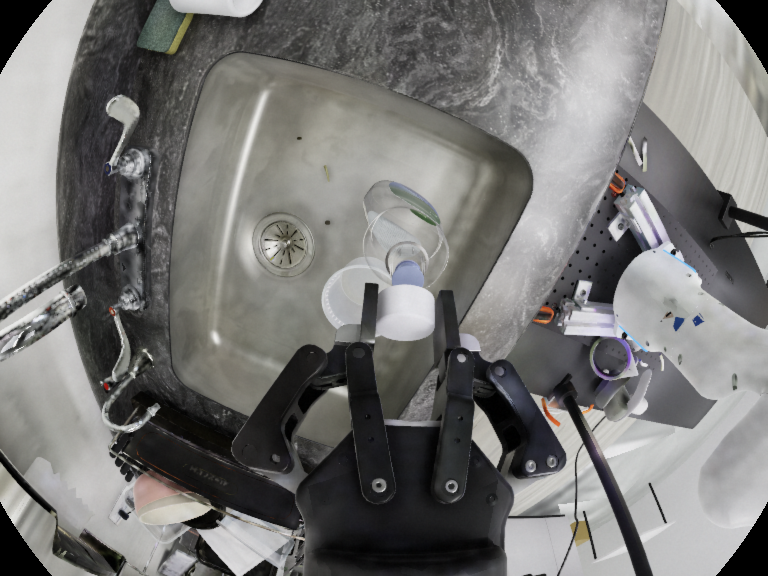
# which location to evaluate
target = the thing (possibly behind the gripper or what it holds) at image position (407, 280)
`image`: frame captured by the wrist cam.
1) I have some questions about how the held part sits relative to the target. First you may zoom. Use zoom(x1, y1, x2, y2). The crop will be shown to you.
zoom(350, 240, 470, 360)
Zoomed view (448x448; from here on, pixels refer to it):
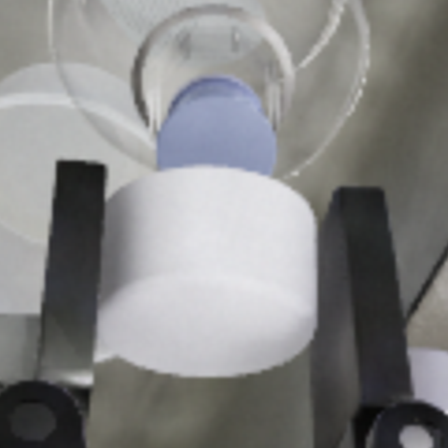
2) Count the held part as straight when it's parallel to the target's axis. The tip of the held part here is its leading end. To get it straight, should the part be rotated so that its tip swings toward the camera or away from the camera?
Away from the camera
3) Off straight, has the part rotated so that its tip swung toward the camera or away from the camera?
Toward the camera
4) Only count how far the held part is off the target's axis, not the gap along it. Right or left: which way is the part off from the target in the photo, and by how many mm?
Left, 2.0 mm
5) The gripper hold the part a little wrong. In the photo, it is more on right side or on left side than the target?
Left side
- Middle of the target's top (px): [216, 152]
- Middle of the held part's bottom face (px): [206, 226]
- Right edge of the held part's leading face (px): [314, 226]
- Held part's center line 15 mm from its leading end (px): [204, 317]
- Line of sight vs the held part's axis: 58.7 degrees
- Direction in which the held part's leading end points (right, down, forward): [0.05, -0.83, 0.55]
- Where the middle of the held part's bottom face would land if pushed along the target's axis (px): [204, 151]
